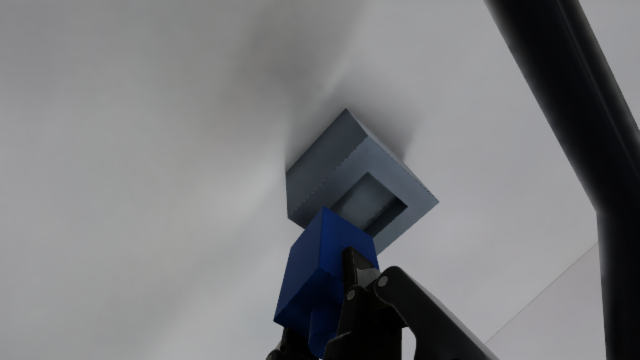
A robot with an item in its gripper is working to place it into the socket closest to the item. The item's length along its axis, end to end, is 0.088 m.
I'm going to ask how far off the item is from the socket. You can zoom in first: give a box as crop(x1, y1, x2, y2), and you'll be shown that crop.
crop(180, 100, 440, 360)
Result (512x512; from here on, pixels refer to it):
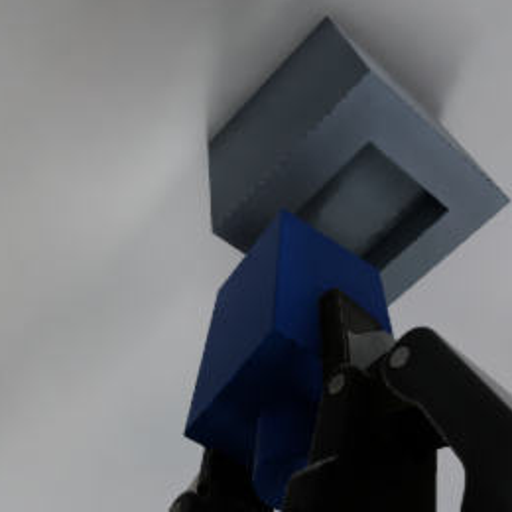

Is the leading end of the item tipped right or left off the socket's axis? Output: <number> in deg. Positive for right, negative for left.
7

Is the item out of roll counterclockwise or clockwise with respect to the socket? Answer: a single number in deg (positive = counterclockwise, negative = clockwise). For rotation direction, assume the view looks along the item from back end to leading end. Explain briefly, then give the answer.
Across its leading end, its midline runs from (248, 250) to (344, 309)
Matched to the socket, that would run from (253, 245) to (339, 314)
So it's rolled about 8° counterclockwise
Answer: 8

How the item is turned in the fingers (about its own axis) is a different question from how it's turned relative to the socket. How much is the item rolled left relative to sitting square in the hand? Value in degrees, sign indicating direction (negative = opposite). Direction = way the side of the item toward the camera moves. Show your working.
Across its leading end, its midline runs from (248, 250) to (344, 309)
Square in the fingers, that would run from (253, 245) to (339, 314)
So it's rolled about 8° left
Answer: 8

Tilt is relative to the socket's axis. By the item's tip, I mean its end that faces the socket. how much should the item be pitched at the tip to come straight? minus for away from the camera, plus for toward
+9°

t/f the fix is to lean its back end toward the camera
false
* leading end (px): (297, 280)
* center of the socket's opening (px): (365, 218)
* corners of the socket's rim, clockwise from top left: (279, 227), (368, 140), (450, 210), (363, 287)
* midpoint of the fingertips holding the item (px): (296, 352)
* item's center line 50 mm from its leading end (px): (295, 373)
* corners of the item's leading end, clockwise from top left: (282, 207), (379, 269), (310, 347), (217, 291)
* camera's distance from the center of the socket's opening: 24.8 cm
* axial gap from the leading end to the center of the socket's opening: 23.6 mm
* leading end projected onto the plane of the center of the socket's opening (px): (288, 244)
